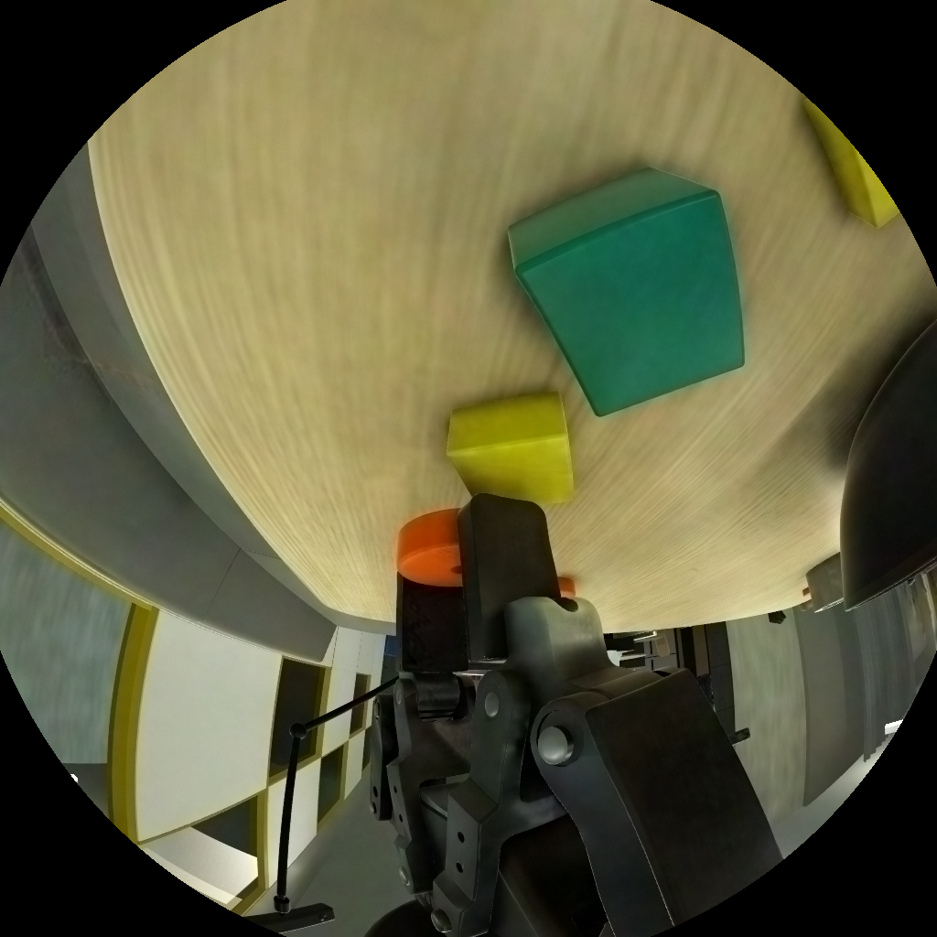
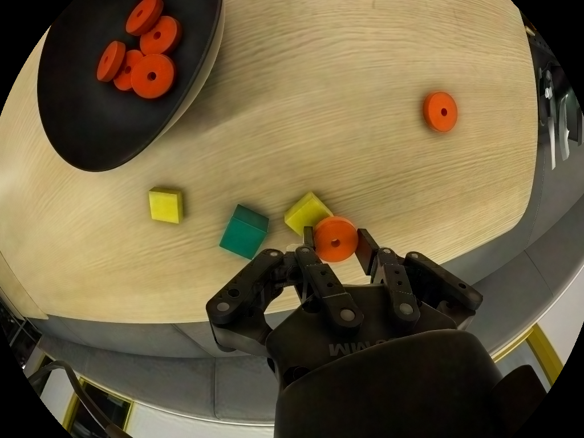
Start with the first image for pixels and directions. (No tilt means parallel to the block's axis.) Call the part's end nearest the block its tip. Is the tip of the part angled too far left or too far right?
Too far left

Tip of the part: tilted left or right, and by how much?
Left by 7°

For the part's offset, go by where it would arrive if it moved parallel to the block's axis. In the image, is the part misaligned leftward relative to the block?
Yes

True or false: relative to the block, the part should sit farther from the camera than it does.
False

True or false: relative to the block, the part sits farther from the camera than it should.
True
